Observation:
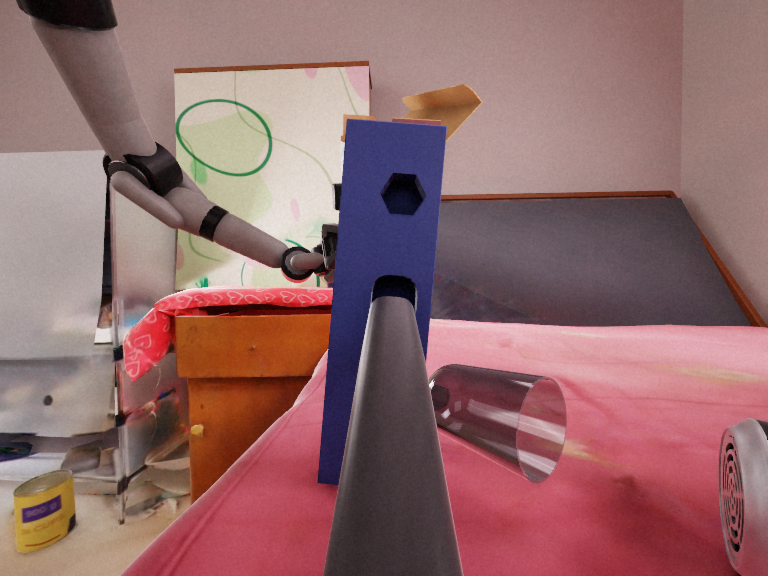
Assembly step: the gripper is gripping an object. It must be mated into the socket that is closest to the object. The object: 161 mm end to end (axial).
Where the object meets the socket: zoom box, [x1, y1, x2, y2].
[270, 210, 530, 470]
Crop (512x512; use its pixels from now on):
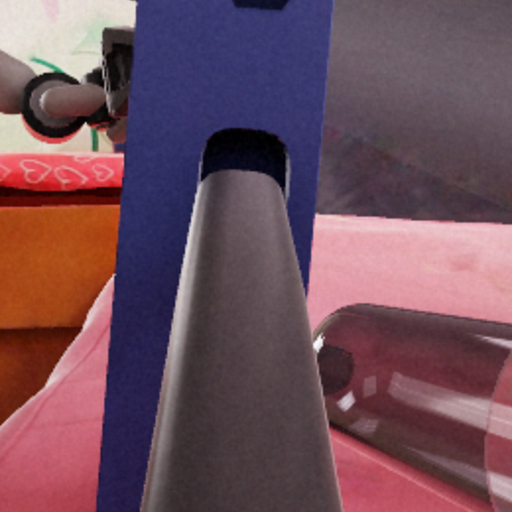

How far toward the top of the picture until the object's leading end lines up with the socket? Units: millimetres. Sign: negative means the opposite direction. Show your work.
Leading end at (238, 219), socket at (243, 181)
Gap along the axis ≈ 12.1 mm
Pushed straight in, it lands at (238, 213)
Its miss has a component of 31.8 px toward the bottom of the picture
Scale that way ≈ 3.9 px/mm
Offset = 31.8 / 3.9 = 8.2 mm
So: 8.2

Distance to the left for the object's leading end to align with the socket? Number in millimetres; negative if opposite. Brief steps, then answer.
Leading end at (238, 219), socket at (243, 181)
Gap along the axis ≈ 12.1 mm
Pushed straight in, it lands at (238, 213)
Its miss has a component of 5.6 px to the left
Scale that way ≈ 3.9 px/mm
Offset = 5.6 / 3.9 = 1.4 mm
So: -1.4

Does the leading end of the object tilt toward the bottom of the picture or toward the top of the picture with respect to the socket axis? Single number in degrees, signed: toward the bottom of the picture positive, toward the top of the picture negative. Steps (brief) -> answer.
Leading end at (238, 219)
50 mm back along its center line: (239, 334)
If it were straight, that would be at (239, 262)
The difference has a component of 73.8 px toward the bottom of the picture
At about 6.4 px/mm, that's 73.8 / 6.4 = 11.5 mm
Its back end leans asin(11.5 / 50) = 13° that way, so its leading end points toward the top of the picture
So: -13
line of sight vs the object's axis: 21°
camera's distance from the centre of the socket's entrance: 15.5 cm
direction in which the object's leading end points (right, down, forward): [0.02, -0.25, 0.97]
